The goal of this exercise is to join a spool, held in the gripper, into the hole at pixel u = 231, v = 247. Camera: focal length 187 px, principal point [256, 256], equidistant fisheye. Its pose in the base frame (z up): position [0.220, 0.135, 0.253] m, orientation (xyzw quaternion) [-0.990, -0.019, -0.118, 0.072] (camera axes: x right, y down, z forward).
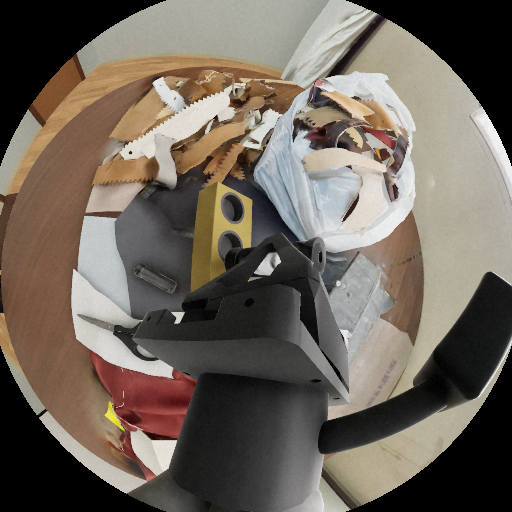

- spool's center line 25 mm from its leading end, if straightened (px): [257, 261]
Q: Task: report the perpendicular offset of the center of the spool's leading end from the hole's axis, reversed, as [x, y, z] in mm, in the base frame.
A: [11.0, 19.2, -8.7]
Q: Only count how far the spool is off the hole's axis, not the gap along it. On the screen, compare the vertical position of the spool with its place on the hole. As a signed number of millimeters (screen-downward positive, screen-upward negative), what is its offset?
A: +15.9 mm
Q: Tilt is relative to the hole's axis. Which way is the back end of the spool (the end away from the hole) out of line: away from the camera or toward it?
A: Toward it
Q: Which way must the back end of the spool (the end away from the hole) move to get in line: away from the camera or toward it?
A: Away from the camera
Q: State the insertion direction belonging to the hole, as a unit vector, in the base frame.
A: [-0.62, 0.00, -0.78]
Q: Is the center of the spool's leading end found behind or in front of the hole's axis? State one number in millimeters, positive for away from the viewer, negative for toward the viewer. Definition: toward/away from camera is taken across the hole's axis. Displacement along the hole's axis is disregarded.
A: -17.8
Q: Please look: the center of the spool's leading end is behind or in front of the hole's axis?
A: in front
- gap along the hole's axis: 21.4 mm
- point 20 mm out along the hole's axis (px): [245, 245]
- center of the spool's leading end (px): [235, 263]
